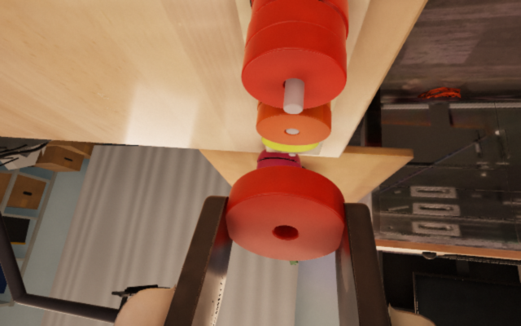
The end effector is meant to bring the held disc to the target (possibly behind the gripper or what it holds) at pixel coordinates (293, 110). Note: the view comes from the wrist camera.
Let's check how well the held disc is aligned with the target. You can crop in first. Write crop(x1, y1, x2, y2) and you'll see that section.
crop(210, 50, 400, 240)
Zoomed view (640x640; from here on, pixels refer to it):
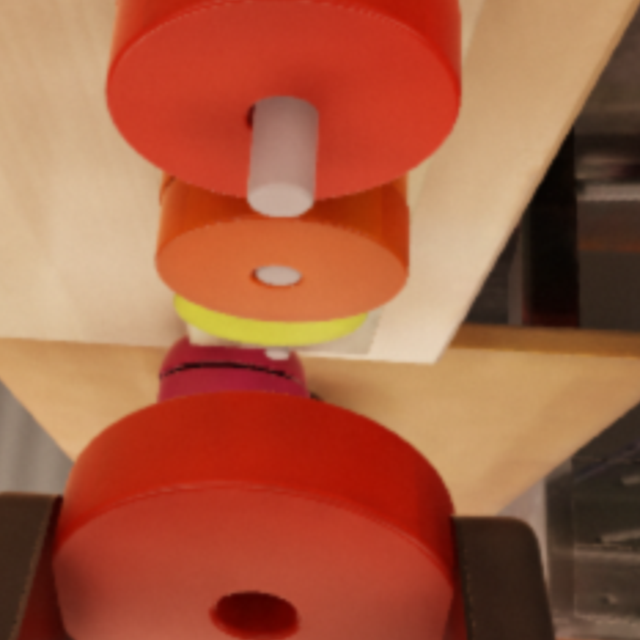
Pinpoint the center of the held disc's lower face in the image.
(255, 522)
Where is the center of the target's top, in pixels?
(280, 203)
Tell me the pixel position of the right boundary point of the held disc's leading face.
(452, 540)
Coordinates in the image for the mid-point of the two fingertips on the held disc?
(253, 544)
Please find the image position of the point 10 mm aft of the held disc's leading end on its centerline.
(248, 613)
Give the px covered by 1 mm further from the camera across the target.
4.8
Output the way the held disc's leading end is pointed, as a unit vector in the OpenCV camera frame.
[0.13, -0.70, 0.70]
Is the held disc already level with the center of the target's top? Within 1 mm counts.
No
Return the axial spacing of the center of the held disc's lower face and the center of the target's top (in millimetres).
32.1 mm
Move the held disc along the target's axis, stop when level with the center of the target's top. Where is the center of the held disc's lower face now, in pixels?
(277, 222)
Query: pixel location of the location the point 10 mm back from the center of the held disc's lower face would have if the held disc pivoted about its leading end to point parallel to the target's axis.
(247, 629)
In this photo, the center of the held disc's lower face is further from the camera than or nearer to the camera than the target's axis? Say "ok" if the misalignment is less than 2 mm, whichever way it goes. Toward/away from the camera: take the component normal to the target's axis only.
Further
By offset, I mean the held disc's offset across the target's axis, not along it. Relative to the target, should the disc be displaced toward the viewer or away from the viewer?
Toward the viewer
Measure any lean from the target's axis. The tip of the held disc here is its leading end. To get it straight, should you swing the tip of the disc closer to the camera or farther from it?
closer
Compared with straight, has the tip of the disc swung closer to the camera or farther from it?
farther
